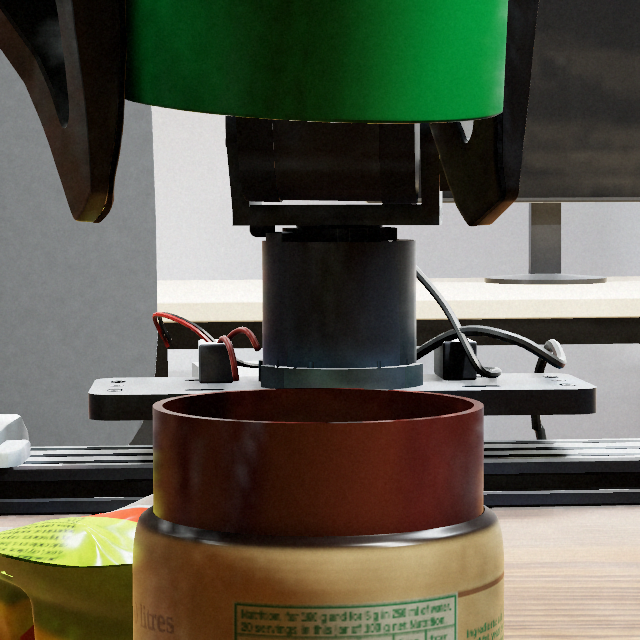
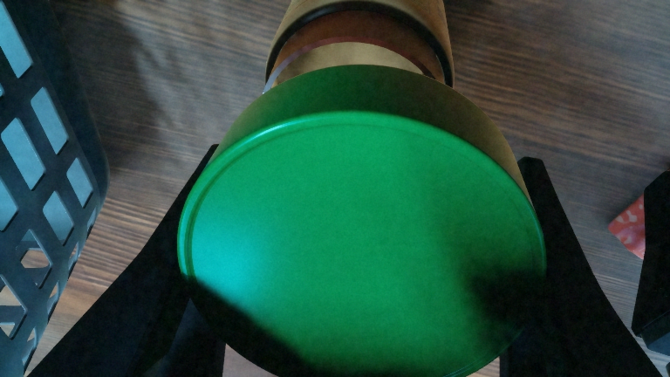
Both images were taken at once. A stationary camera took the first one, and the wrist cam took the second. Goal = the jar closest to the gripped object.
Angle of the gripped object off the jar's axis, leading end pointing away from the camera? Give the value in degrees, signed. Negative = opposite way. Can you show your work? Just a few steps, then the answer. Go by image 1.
Leading end at [308, 100]
10 mm back along its center line: [310, 40]
If it were straight, that would be at [307, 40]
The difference has a component of 0.8 px closer to the camera
At about 0.52 px/mm, that's 0.8 / 0.52 = 1.5 mm
Its rear end leans asin(1.5 / 10) = 9° that way, so its leading end points farther from the camera
Answer: 9

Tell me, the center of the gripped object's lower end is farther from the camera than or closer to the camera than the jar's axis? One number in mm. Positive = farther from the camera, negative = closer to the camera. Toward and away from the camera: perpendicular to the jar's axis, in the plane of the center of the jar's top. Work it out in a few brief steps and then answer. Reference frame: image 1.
Image 1: leading end at [308, 100], jar at [318, 403]
Image 2: leading end at [361, 215], jar at [352, 126]
Let g be the gap along the axis, d the offset away from image 1's camera, and s the offset to the right in image 1
s ≈ -1.6 mm
In image 1 it looks 51.3 mm out along the axis: 0.99 g + 0.11 d = 51.3
In image 2 it looks 18.4 mm out along the axis: 0.56 g + 0.81 d - 0.18 s = 18.4
Solving: g = 53.4 mm, d = -14.6 mm
Answer: -14.6

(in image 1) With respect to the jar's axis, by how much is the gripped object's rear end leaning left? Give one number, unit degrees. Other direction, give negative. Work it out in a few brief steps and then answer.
Leading end at [308, 100]
10 mm back along its center line: [310, 40]
If it were straight, that would be at [307, 40]
The difference has a component of 3.2 px right
At about 5.94 px/mm, that's 3.2 / 5.94 = 0.5 mm
Its rear end leans asin(0.5 / 10) = 3° that way, so its leading end points left
Answer: -3
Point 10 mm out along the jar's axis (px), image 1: [318, 347]
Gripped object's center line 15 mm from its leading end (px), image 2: [356, 260]
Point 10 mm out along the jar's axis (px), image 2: [349, 145]
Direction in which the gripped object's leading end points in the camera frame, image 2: [0.11, -0.52, 0.85]
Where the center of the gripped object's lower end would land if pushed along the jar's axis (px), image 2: [372, 90]
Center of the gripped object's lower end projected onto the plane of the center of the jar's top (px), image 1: [309, 412]

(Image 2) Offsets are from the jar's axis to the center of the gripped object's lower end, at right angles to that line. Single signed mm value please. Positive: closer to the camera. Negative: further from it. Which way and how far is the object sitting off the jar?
13.4

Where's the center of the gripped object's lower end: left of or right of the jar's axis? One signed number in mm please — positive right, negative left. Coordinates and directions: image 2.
5.0

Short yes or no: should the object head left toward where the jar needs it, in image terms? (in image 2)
Yes
